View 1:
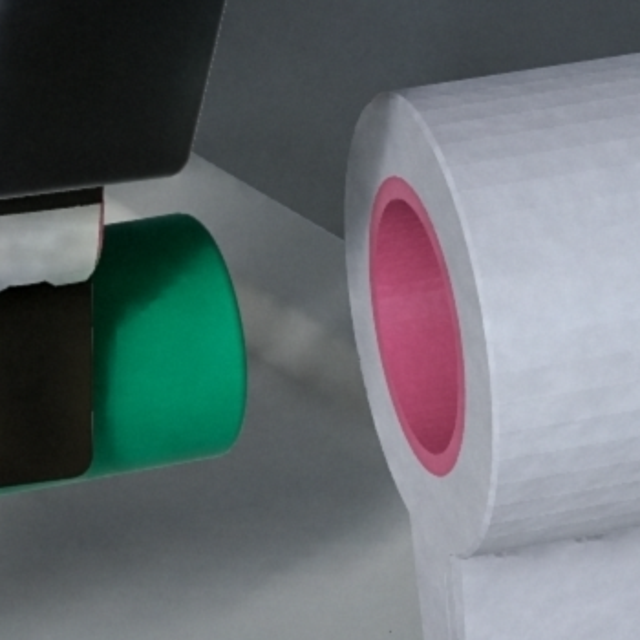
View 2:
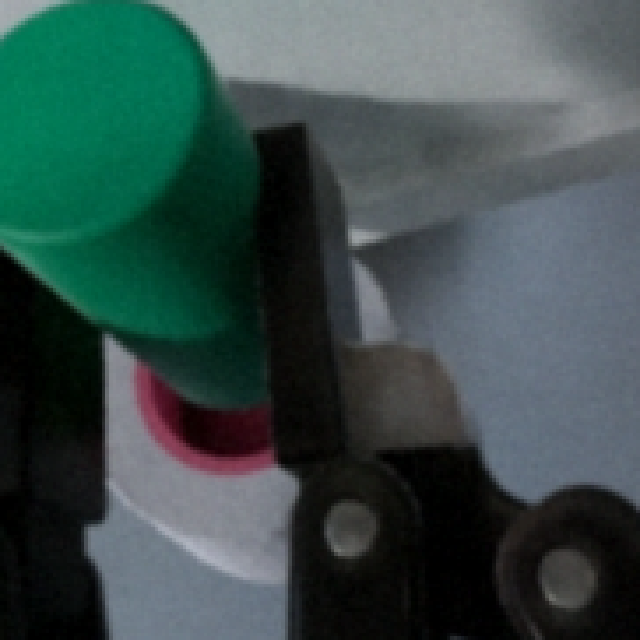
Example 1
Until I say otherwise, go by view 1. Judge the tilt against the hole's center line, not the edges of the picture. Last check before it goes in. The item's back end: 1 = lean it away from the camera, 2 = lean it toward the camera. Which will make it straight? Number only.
1
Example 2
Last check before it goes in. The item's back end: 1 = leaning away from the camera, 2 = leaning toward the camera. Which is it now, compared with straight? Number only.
2
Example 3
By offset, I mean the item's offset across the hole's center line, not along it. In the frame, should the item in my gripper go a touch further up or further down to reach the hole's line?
down
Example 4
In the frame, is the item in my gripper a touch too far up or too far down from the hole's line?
up
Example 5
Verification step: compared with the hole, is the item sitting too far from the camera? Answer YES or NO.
YES
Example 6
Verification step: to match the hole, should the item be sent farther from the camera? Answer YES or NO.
NO
